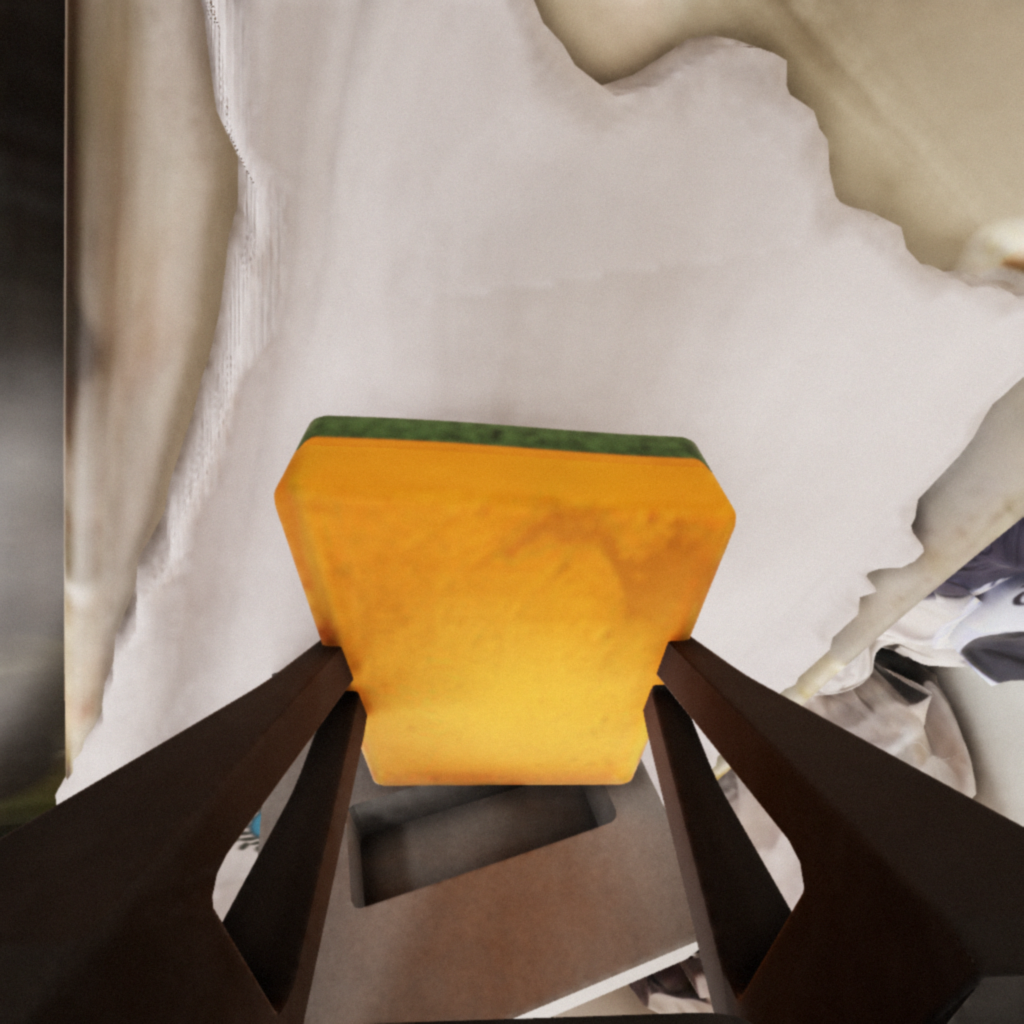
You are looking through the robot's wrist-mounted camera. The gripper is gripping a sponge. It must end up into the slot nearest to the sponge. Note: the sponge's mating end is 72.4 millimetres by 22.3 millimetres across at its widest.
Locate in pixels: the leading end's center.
[503, 748]
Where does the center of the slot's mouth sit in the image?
[482, 813]
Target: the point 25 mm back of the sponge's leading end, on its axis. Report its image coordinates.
[505, 705]
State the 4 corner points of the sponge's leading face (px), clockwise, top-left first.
[389, 713], [614, 713], [628, 786], [376, 788]
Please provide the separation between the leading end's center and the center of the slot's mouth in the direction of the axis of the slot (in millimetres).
12 mm
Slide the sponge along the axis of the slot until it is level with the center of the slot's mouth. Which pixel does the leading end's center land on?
[502, 767]
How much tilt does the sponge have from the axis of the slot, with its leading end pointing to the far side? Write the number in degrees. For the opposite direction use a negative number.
1
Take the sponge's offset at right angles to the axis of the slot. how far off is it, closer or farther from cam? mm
farther, 13 mm
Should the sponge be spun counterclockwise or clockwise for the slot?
Counterclockwise
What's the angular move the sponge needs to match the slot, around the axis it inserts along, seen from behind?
15 degrees counterclockwise
